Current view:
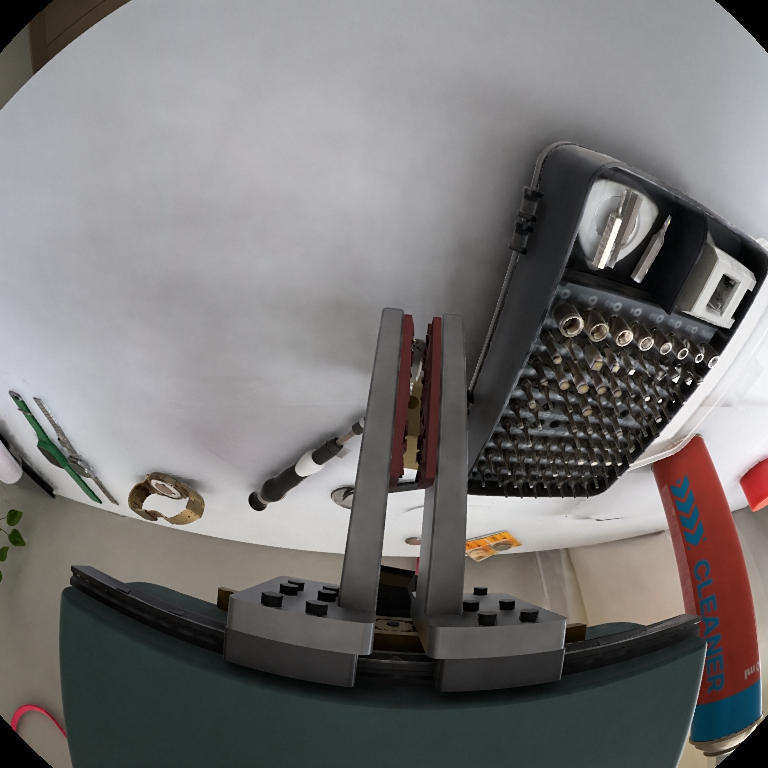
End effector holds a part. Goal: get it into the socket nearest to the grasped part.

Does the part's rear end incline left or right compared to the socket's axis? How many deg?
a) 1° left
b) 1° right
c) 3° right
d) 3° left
d
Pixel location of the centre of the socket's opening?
(411, 402)
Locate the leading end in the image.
(408, 390)
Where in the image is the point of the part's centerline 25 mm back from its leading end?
(418, 346)
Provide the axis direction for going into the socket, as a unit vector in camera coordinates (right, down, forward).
[-0.10, 0.49, 0.86]
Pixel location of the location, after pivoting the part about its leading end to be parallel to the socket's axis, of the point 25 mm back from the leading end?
(423, 346)
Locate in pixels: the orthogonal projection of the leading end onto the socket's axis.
(415, 392)
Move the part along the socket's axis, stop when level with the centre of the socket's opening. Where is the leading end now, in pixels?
(404, 401)
